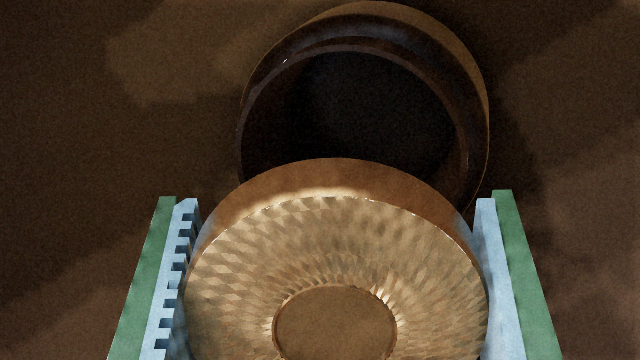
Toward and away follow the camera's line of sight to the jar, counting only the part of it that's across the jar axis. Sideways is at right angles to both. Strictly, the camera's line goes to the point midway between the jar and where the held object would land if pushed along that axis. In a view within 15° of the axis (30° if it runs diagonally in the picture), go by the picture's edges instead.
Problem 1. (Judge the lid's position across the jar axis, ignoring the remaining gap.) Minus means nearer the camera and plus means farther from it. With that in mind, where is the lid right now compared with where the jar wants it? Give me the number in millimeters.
+18.2 mm
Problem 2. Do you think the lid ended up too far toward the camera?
No
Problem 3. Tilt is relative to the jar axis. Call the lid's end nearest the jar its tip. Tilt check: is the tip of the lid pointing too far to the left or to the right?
left
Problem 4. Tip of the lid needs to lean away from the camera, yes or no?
Yes
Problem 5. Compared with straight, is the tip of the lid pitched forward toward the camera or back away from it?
The tip is pitched forward toward the camera.
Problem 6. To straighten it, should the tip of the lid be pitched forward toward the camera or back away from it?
The tip should be pitched back away from the camera.
